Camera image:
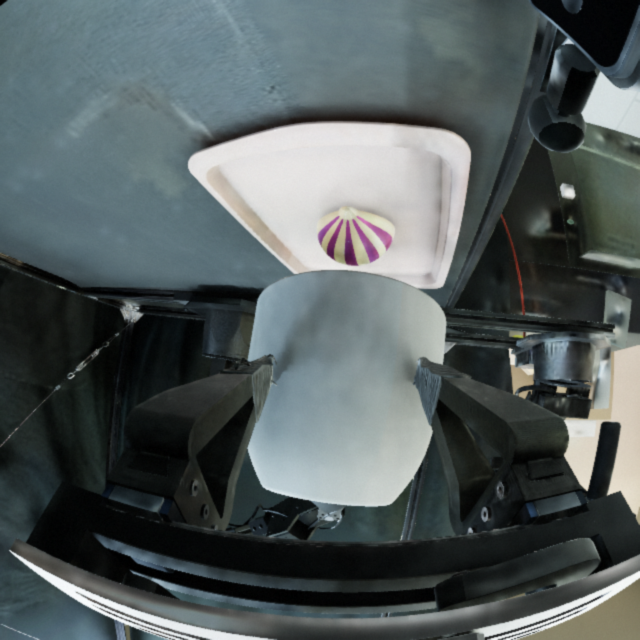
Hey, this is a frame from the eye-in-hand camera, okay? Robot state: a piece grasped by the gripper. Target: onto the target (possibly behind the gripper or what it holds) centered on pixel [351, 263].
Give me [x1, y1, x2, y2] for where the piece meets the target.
[210, 170, 520, 480]
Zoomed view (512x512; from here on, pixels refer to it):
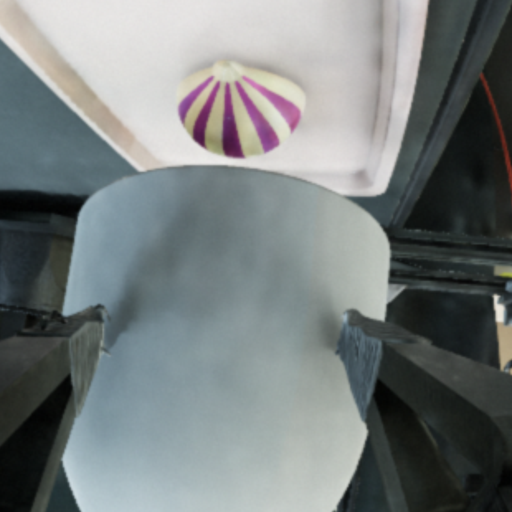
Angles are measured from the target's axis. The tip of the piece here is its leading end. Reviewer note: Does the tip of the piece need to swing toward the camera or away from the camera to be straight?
The tip needs to swing 15° toward the camera.
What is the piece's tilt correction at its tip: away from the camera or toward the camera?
The tip needs 15° toward the camera.
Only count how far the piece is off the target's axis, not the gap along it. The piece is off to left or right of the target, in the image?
Right
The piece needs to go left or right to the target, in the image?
Left
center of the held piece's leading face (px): (232, 251)
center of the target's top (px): (234, 153)
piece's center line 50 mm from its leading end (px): (217, 373)
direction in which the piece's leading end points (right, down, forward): [0.14, -0.89, 0.43]
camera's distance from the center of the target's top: 23.1 cm
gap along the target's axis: 41.4 mm
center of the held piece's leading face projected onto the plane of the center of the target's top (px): (243, 154)
